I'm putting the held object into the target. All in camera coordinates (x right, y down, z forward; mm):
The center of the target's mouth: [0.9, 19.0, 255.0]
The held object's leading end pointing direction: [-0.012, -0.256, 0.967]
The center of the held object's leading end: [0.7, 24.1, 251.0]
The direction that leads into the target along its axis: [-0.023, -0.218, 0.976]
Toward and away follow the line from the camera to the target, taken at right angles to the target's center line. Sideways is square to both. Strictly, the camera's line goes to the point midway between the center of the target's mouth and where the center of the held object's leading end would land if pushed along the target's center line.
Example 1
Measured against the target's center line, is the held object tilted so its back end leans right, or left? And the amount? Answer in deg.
left, 1°
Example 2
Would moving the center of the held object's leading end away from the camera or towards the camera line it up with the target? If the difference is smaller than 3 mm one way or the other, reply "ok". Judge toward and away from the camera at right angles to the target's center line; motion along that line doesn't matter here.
towards
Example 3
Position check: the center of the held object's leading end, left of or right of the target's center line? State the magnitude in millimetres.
left, 0.6 mm
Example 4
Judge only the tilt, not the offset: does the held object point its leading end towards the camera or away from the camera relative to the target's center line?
towards
